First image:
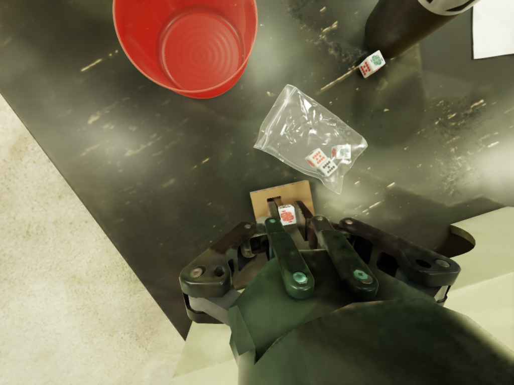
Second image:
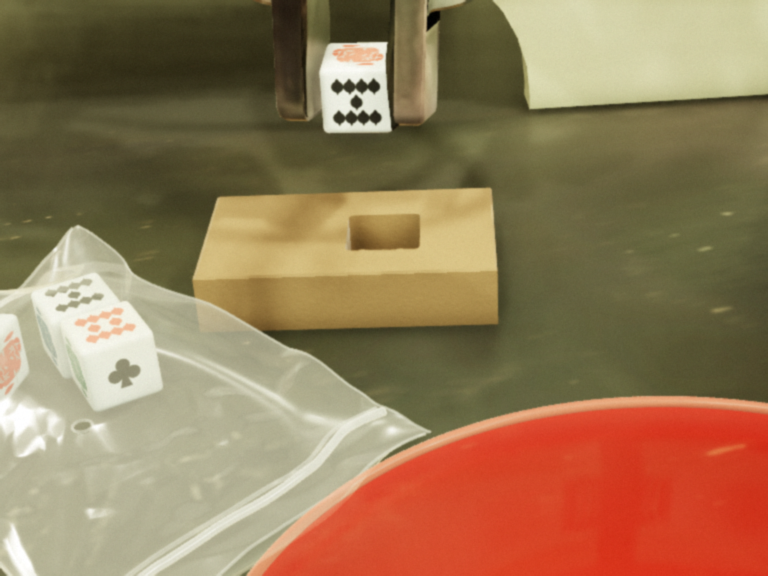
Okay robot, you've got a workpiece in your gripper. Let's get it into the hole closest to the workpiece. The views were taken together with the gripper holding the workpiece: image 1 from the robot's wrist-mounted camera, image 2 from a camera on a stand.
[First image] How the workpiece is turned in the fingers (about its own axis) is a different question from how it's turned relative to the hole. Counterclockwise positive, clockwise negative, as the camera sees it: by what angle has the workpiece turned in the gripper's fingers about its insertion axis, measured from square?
8°

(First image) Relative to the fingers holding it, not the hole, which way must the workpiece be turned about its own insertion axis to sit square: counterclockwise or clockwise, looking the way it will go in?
Clockwise

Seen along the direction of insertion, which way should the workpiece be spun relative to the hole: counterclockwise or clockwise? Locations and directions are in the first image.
It should be spun counterclockwise.

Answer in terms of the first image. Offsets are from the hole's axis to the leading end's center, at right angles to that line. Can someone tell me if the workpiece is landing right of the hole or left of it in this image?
It's landing right of it.

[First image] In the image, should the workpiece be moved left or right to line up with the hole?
Left

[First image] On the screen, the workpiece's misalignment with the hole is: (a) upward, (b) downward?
(b) downward
